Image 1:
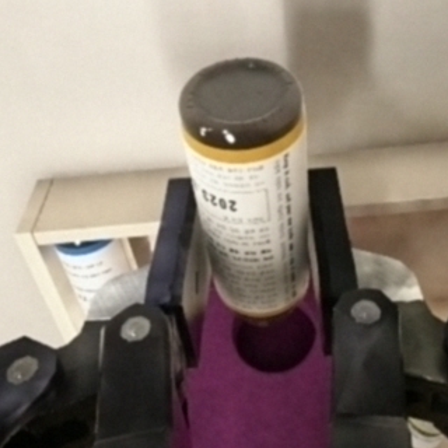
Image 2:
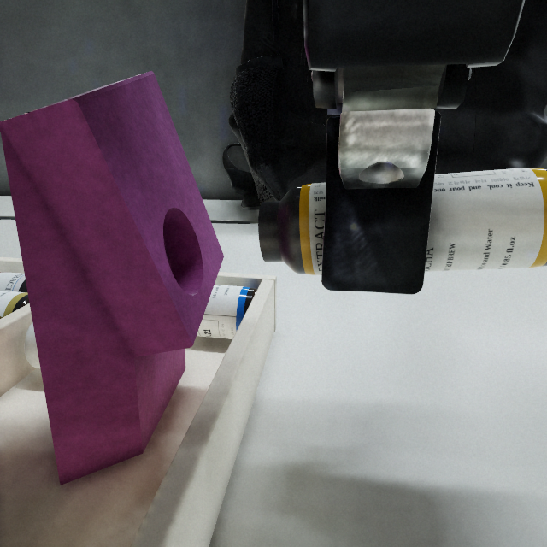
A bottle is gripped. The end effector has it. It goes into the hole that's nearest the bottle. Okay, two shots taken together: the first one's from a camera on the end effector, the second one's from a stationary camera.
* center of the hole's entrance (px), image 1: (273, 329)
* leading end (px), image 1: (265, 298)
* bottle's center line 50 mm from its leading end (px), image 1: (248, 166)
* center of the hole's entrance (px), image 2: (184, 251)
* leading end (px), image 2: (265, 232)
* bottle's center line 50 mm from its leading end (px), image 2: (465, 221)
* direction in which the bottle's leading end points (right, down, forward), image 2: [-0.98, 0.04, 0.19]
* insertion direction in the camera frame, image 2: [-0.96, 0.20, 0.20]
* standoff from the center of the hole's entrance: 23.2 mm
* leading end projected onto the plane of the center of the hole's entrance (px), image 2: (184, 250)
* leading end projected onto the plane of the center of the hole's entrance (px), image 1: (273, 330)

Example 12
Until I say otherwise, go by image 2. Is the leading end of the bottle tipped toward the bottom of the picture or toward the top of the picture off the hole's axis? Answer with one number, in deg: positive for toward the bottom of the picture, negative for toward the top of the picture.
-9.4

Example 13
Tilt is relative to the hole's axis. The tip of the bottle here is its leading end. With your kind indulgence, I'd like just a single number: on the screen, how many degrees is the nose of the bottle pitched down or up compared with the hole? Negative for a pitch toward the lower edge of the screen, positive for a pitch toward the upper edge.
+9.4°

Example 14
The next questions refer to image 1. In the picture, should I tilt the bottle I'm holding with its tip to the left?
No
